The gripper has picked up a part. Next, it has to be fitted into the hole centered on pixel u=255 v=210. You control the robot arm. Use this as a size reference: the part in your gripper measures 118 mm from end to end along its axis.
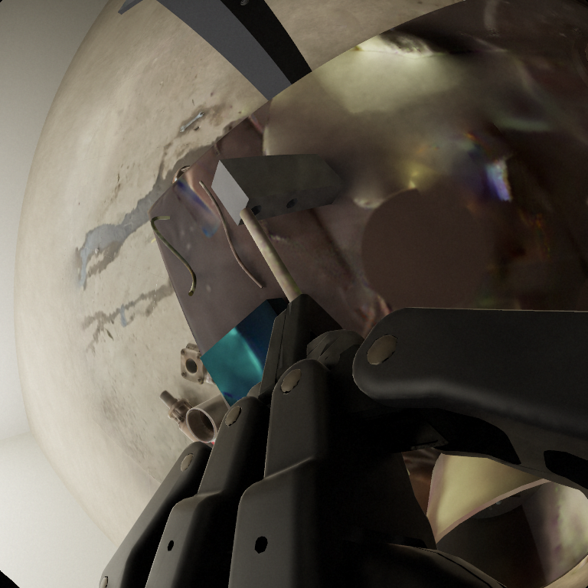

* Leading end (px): (245, 212)
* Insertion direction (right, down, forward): [-0.56, -0.80, 0.21]
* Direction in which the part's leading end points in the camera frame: [-0.47, -0.80, 0.38]
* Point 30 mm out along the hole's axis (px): (289, 258)
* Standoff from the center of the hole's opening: 5.4 mm
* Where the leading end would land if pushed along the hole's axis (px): (239, 203)
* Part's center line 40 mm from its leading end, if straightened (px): (297, 286)
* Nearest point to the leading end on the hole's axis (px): (260, 218)
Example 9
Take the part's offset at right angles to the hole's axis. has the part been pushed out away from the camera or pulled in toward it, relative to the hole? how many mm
pulled in toward the camera, 13.3 mm
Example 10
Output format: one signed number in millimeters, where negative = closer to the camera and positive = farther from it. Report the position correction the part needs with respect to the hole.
13.3
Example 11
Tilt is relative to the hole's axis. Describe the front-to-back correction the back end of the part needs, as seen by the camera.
Leaning away from the camera
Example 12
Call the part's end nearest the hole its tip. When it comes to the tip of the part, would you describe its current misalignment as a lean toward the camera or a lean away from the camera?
Away
